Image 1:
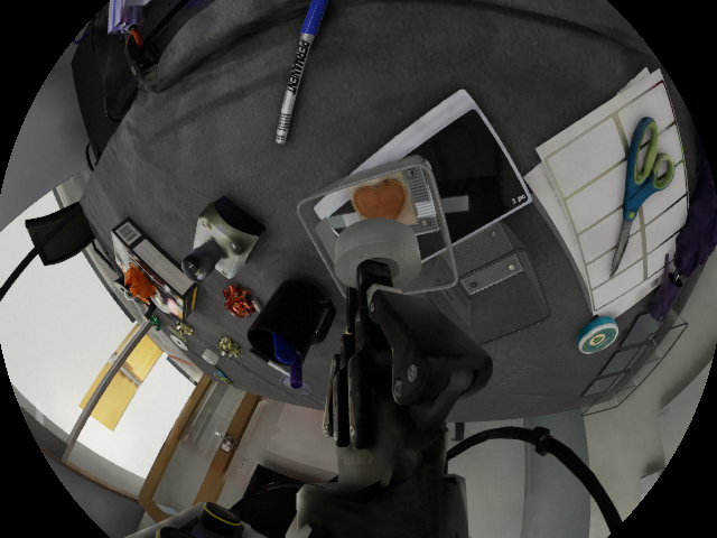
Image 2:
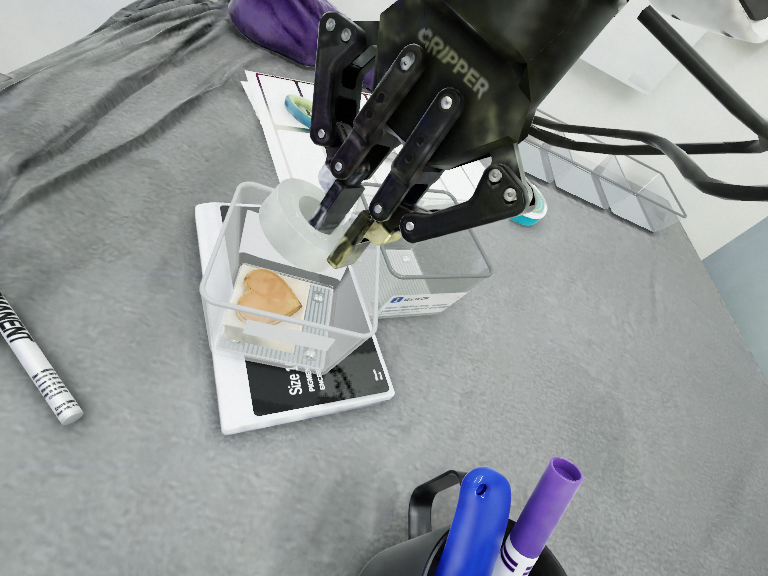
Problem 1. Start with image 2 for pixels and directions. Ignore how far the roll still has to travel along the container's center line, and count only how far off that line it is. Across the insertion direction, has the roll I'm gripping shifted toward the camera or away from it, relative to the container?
It has shifted away from the camera.
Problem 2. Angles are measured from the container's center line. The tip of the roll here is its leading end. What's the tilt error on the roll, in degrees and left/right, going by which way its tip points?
20° left
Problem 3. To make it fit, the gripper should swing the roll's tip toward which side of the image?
Right
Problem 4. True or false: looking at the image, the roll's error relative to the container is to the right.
False
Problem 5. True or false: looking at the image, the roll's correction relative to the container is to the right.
True
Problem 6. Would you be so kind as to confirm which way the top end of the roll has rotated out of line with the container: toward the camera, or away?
Away
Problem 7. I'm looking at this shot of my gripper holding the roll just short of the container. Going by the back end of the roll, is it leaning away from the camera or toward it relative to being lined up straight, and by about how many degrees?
Away from the camera, 9°
